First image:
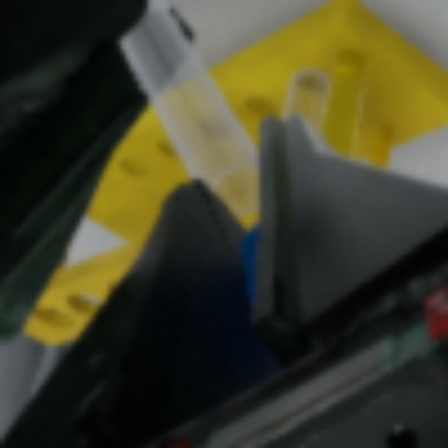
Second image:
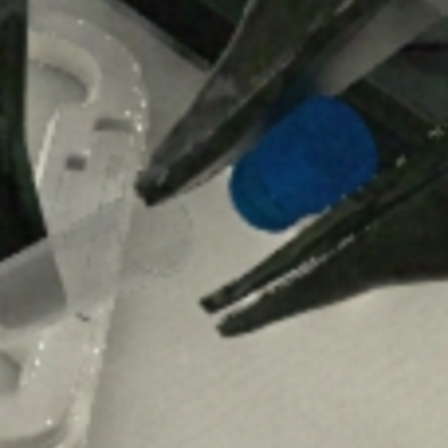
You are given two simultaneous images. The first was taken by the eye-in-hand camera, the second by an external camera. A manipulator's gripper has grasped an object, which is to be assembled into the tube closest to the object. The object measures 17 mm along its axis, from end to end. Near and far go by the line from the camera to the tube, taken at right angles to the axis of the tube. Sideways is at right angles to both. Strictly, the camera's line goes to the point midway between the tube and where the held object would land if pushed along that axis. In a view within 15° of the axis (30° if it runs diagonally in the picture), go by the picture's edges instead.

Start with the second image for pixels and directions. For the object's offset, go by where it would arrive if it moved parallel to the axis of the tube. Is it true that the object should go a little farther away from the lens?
No
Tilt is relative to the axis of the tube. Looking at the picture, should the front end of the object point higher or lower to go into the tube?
higher
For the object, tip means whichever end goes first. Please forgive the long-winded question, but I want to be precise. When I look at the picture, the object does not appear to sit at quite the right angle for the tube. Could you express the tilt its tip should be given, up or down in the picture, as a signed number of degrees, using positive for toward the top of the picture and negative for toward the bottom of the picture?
+7°
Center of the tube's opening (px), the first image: (240,192)
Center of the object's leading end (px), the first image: (273,237)
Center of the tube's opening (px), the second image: (157,230)
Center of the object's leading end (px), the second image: (258,197)
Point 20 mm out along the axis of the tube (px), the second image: (240,190)
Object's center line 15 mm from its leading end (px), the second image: (328,148)
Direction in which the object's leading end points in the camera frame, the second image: [-0.59, 0.35, 0.73]
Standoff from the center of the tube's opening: 15 mm
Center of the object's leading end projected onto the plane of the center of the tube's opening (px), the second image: (193,228)
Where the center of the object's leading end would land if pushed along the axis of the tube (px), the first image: (232,170)
